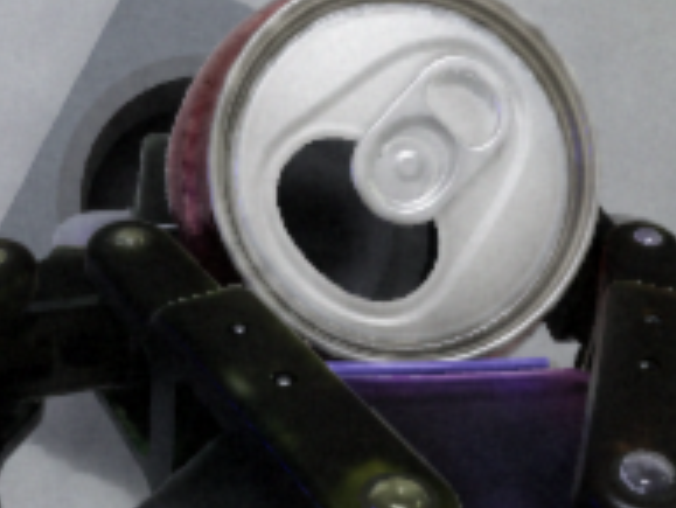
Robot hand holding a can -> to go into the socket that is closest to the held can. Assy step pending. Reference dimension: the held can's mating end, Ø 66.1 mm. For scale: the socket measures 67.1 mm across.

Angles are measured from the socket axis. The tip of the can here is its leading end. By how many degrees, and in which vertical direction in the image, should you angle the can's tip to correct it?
2° down
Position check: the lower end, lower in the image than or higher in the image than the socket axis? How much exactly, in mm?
lower, 10.9 mm
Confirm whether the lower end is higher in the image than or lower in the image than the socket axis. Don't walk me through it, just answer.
lower
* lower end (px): (303, 236)
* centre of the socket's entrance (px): (206, 197)
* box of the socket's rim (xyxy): [80, 76, 329, 323]
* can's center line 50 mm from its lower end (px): (333, 217)
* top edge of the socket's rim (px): (205, 75)
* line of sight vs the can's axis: 8°
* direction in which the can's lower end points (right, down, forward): [0.04, 0.20, 0.98]
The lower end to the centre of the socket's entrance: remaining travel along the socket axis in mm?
Can't tell exactly from nearly end-on: about 0 to 15 mm. A look from the side would help.
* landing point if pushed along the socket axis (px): (300, 237)
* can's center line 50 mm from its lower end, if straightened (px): (348, 209)
